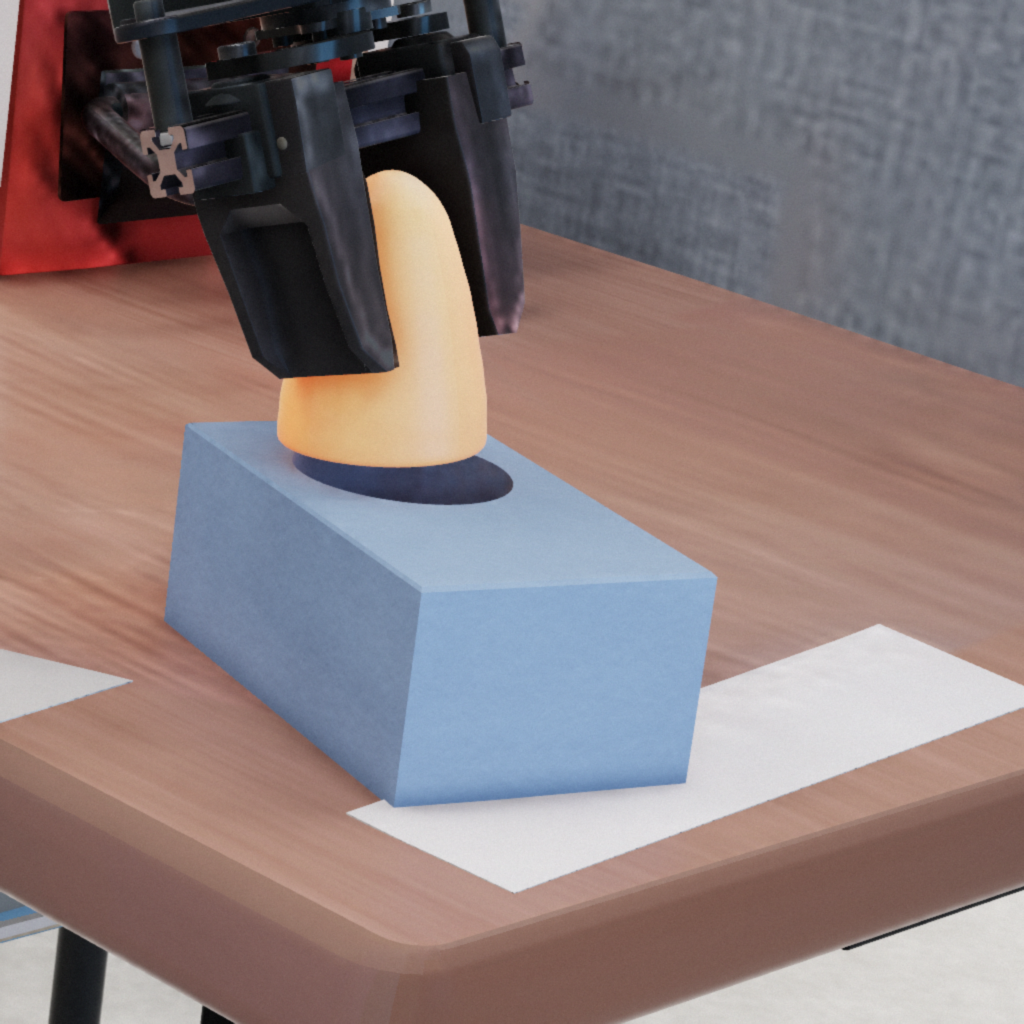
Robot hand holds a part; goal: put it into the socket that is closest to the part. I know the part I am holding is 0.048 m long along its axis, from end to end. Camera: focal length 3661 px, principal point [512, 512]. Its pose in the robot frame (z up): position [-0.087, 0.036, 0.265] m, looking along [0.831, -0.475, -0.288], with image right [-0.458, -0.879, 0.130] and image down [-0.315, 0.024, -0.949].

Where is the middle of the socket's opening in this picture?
[402, 470]
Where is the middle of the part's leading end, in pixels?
[381, 441]
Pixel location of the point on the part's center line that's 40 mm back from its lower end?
[389, 215]
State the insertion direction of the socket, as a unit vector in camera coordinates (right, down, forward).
[-0.13, 0.95, 0.29]
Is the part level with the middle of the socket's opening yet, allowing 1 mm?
no
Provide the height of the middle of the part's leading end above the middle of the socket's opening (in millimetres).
4.7 mm
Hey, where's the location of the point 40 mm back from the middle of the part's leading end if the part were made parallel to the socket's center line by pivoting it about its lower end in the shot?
[409, 216]
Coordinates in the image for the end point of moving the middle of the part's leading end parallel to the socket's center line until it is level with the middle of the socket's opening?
[378, 467]
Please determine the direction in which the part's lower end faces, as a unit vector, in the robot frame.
[-0.04, -0.08, -1.00]
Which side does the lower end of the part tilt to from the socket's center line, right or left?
right
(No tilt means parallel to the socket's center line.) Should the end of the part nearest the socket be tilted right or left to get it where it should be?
left
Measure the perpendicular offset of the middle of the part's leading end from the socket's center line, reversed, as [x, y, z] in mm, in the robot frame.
[-2.0, -3.8, 0.0]
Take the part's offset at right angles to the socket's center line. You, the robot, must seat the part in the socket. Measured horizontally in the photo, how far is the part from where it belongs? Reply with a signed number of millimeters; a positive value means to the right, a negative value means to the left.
-4.3 mm
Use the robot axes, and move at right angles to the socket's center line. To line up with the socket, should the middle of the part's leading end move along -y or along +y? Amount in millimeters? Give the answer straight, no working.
-y, 3.8 mm
